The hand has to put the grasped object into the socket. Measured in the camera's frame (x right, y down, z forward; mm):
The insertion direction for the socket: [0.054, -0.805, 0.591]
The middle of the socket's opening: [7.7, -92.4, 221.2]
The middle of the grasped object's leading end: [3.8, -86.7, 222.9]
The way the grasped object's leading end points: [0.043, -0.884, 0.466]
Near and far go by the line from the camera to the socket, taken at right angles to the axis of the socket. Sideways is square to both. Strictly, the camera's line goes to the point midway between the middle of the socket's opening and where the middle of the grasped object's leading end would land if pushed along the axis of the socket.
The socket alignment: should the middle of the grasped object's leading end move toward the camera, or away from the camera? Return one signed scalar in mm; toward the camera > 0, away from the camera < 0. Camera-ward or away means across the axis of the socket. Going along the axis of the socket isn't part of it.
4.9

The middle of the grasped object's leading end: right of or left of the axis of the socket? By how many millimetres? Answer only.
3.5 mm left

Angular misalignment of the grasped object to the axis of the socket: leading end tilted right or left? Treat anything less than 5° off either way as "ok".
ok

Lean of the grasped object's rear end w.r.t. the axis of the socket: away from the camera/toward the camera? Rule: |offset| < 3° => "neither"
away
